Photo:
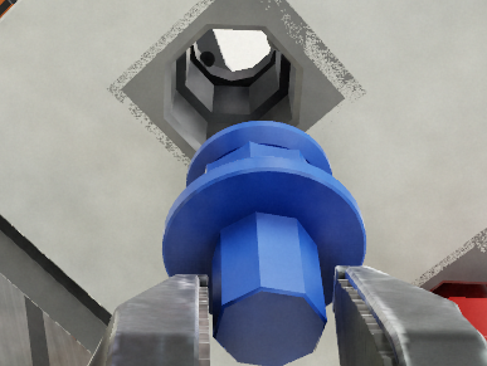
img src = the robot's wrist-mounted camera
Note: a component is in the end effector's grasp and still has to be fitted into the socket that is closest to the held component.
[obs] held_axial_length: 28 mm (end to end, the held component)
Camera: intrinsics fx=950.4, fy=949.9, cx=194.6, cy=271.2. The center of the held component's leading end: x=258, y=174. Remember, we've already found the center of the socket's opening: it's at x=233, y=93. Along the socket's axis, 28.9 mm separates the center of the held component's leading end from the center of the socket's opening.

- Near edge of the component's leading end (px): x=258, y=114
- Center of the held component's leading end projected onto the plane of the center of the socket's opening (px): x=254, y=103
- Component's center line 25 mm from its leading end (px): x=268, y=310

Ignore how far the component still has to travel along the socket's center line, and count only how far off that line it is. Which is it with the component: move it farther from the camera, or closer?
Move it closer to the camera, 2 mm.
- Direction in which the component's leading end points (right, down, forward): [0.01, -0.65, 0.76]

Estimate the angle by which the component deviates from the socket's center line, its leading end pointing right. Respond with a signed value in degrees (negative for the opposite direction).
-1

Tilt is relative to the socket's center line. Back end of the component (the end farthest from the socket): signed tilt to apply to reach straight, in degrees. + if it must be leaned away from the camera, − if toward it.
-13°

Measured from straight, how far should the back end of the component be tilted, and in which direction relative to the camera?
13°, toward the camera
